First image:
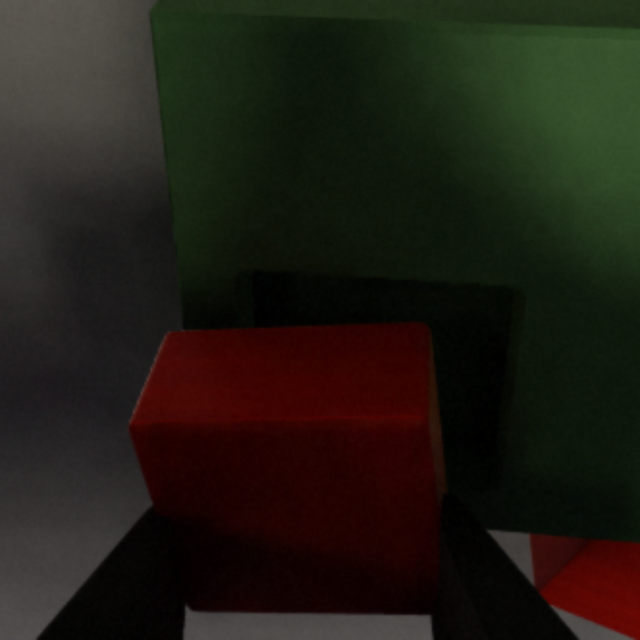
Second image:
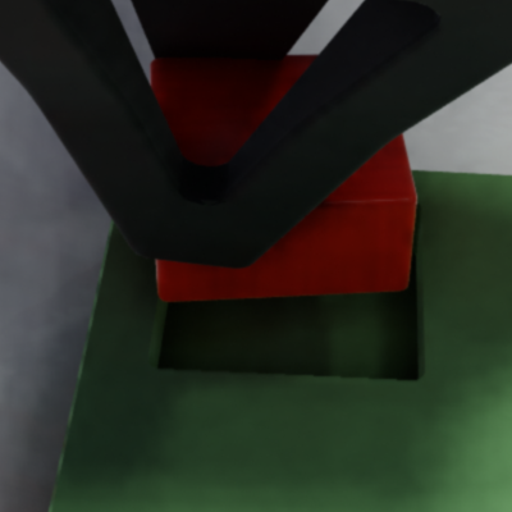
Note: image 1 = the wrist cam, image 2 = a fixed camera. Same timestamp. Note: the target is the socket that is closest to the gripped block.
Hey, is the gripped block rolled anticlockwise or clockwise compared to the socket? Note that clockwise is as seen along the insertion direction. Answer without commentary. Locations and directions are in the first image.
Anticlockwise
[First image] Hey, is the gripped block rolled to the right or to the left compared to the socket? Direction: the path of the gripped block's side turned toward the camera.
Left
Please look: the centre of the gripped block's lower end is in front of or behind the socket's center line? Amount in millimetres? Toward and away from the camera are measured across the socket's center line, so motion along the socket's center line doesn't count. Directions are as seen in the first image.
Behind, 3 mm
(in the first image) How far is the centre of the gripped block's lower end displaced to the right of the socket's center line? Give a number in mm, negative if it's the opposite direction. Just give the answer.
-7
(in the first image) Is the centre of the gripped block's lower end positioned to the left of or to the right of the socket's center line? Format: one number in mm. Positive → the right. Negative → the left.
-7
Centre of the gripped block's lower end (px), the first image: (312, 422)
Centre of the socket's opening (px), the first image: (375, 387)
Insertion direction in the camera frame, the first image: [0.10, -0.50, 0.86]
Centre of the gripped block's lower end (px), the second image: (276, 216)
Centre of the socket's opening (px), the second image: (293, 278)
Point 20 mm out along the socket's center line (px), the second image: (297, 159)
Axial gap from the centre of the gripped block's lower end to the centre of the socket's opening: 4 mm
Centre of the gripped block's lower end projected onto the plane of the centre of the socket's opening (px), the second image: (275, 239)
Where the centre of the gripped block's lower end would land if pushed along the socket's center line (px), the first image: (316, 399)
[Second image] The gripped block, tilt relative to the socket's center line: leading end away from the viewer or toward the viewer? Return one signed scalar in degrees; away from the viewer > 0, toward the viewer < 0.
0
